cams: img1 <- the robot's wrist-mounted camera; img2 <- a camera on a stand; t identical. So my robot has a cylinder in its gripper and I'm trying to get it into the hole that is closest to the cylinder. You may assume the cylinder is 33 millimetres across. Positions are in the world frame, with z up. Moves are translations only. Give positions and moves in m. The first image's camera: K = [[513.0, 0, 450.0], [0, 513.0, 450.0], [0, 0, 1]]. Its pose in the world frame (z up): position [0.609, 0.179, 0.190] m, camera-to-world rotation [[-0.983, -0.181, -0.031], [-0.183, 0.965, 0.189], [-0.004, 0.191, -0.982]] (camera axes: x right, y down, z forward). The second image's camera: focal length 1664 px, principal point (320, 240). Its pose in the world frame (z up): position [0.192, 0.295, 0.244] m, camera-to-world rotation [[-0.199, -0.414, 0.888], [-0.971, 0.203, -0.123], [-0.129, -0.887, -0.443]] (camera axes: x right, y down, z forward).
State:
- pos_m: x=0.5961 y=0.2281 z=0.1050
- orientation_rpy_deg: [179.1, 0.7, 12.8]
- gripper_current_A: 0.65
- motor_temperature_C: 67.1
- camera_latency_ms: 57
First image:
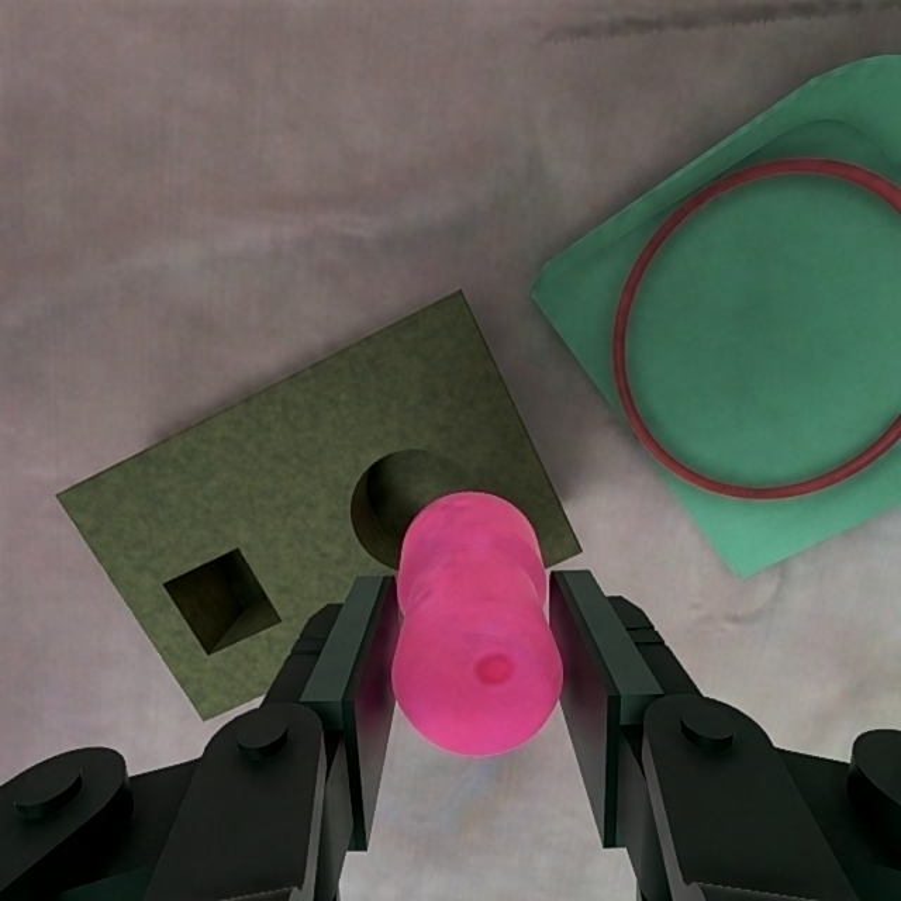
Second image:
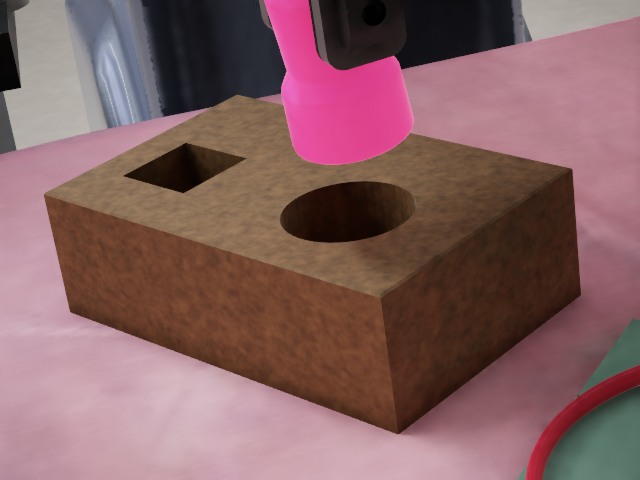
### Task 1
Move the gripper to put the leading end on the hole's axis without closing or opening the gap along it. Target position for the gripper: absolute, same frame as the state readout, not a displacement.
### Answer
x=0.6116 y=0.2301 z=0.1050

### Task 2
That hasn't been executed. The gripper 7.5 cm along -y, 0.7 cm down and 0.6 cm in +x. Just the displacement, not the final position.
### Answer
x=0.0060 y=-0.0750 z=-0.0070

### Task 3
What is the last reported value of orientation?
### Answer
[179.1, 0.7, 12.8]
